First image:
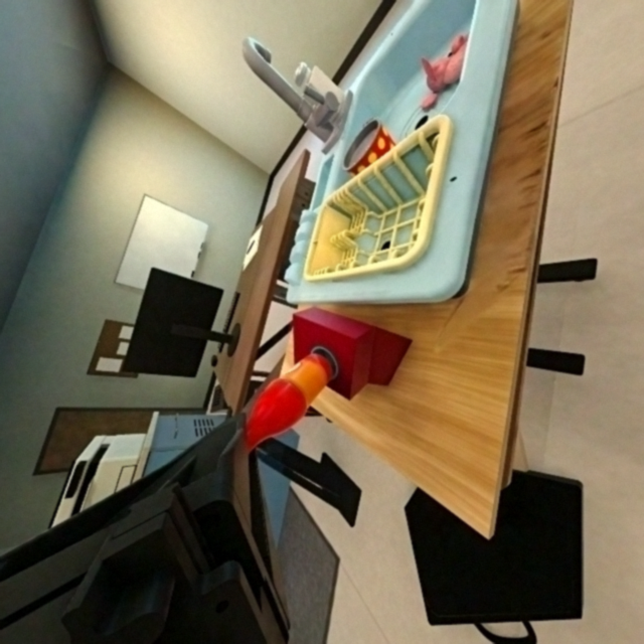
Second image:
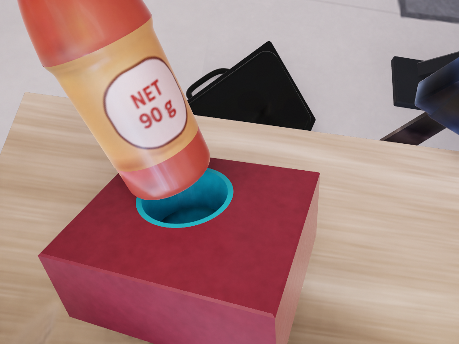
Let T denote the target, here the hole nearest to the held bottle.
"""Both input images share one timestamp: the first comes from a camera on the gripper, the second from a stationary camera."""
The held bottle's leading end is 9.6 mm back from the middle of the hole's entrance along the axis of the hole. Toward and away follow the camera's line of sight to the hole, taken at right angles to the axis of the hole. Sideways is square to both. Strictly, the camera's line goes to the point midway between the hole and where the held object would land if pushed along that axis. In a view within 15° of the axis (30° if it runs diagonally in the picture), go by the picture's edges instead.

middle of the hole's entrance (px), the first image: (323, 363)
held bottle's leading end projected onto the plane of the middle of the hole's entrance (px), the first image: (325, 363)
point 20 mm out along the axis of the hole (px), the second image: (176, 150)
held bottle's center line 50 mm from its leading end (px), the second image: (103, 49)
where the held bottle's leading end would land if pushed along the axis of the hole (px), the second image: (177, 195)
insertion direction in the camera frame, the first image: [0.66, -0.28, 0.69]
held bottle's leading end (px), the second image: (173, 175)
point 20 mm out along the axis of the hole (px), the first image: (309, 372)
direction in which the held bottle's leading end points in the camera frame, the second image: [0.35, 0.77, 0.53]
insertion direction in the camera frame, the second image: [0.08, 0.81, 0.58]

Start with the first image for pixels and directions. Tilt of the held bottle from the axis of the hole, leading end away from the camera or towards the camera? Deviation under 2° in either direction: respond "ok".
away

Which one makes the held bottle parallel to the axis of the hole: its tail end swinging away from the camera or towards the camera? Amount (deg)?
away, 14°
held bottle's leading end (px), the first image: (318, 367)
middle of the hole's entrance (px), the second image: (184, 194)
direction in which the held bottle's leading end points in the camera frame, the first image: [0.45, -0.27, 0.85]

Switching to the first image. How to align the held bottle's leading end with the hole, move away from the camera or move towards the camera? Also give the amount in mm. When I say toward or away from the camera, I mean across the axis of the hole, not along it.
away, 2.8 mm

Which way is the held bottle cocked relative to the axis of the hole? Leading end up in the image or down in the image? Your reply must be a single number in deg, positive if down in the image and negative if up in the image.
-8

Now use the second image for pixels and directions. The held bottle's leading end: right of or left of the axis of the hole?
left

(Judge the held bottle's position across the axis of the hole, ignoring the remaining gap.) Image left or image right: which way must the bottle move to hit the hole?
Image right
